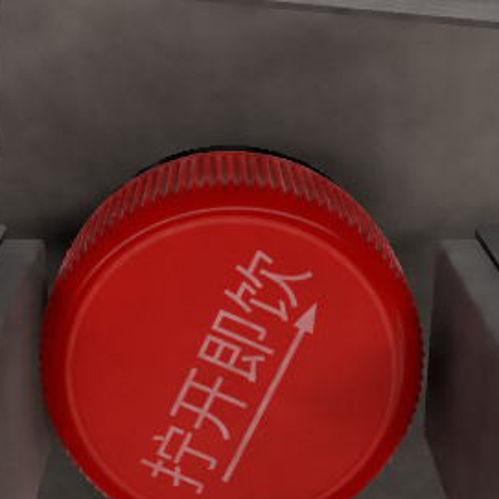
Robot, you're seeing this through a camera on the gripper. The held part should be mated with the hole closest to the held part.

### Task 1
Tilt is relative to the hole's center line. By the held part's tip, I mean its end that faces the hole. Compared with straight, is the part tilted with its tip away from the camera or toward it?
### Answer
It's tilted with its tip away from the camera.

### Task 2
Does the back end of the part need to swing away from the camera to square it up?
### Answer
Yes

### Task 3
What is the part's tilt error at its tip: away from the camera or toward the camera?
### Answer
The tip is off by 4° away from the camera.

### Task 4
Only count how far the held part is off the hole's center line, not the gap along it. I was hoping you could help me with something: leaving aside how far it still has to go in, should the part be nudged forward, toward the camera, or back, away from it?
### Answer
back

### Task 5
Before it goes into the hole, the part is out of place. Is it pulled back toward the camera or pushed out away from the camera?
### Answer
Pulled back
